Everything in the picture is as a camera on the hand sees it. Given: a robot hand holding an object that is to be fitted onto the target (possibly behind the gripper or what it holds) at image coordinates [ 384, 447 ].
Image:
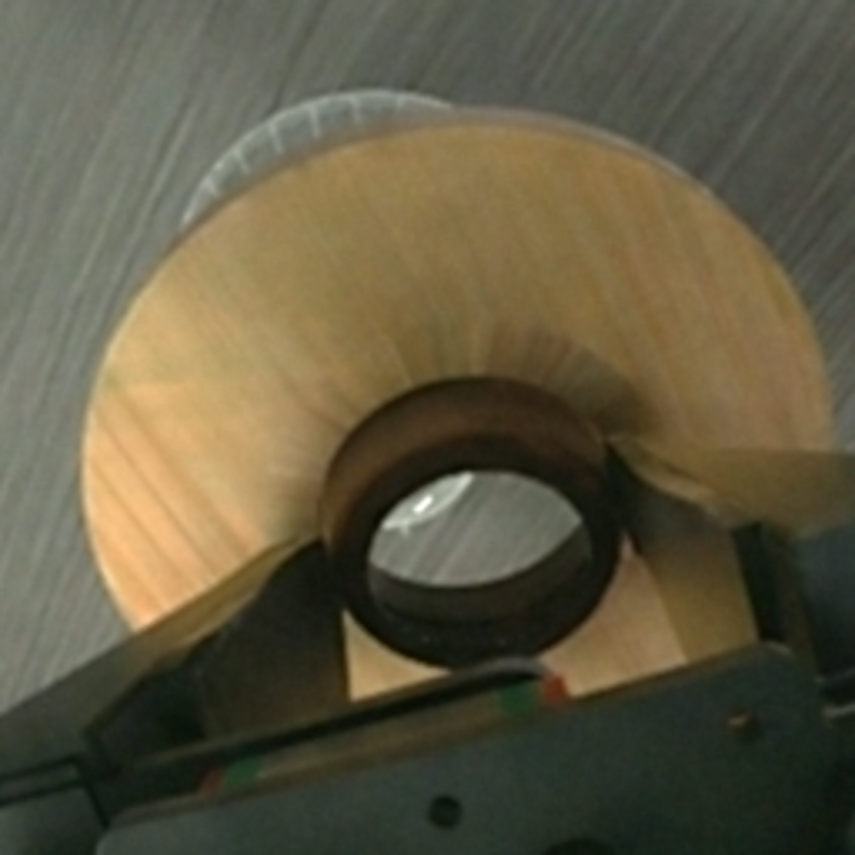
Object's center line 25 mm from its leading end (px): (478, 559)
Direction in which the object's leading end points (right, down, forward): [-0.10, -0.56, 0.82]

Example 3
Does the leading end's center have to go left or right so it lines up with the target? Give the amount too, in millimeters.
Left, 12.2 mm

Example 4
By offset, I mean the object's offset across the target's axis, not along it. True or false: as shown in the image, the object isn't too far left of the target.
True
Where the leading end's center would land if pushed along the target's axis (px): (455, 445)

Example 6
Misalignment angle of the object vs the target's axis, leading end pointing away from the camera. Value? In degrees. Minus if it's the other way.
-2

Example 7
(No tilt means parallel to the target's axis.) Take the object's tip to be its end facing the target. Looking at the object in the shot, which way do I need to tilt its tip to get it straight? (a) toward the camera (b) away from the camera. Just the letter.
b

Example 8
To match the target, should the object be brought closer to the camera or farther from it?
Closer
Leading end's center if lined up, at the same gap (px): (386, 473)
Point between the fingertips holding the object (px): (493, 593)
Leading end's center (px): (461, 470)
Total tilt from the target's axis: 2°
